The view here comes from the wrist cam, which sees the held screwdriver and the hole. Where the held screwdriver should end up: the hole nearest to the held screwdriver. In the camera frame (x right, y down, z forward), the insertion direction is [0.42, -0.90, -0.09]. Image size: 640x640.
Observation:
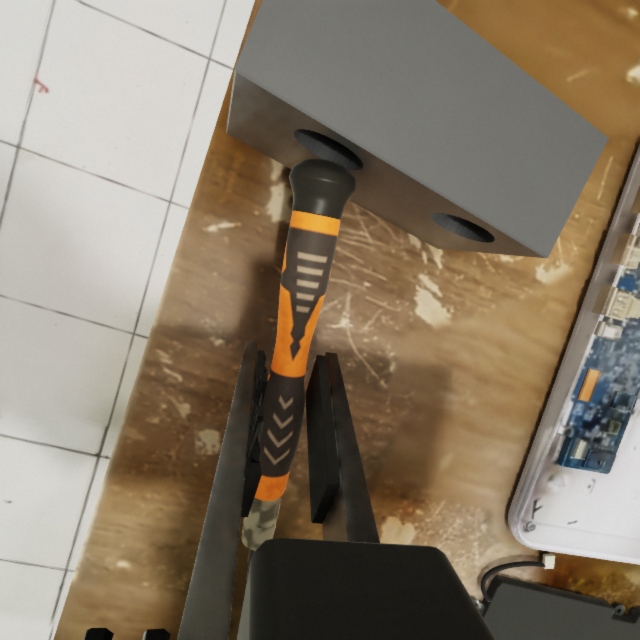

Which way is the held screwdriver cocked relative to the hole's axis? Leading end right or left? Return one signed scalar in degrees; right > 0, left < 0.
-14.2
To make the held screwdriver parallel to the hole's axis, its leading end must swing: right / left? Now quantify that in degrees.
14.2° right
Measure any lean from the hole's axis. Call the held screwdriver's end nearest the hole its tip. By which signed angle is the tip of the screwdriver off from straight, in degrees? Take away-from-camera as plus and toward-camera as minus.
-5.2°
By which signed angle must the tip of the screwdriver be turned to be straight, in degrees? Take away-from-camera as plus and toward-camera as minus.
+5.2°
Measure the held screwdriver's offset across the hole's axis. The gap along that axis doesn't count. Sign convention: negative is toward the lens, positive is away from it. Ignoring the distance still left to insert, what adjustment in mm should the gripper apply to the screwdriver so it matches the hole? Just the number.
-5
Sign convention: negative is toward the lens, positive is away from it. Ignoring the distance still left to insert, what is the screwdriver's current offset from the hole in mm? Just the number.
5
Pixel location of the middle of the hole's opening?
(328,150)
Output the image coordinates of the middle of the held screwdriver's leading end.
(326,160)
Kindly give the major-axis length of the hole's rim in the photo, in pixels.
77
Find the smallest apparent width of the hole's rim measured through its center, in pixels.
22
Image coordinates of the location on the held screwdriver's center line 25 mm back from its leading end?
(311,243)
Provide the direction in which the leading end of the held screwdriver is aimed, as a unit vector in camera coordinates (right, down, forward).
[0.19, -0.96, -0.21]
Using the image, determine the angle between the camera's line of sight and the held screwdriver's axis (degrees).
80.9
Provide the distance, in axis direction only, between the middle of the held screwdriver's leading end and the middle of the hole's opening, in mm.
1
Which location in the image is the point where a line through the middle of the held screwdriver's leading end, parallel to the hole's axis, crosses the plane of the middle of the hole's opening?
(328,156)
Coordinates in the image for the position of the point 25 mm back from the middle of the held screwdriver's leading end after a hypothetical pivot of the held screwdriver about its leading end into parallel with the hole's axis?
(292,237)
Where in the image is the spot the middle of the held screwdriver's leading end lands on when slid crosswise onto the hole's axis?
(326,154)
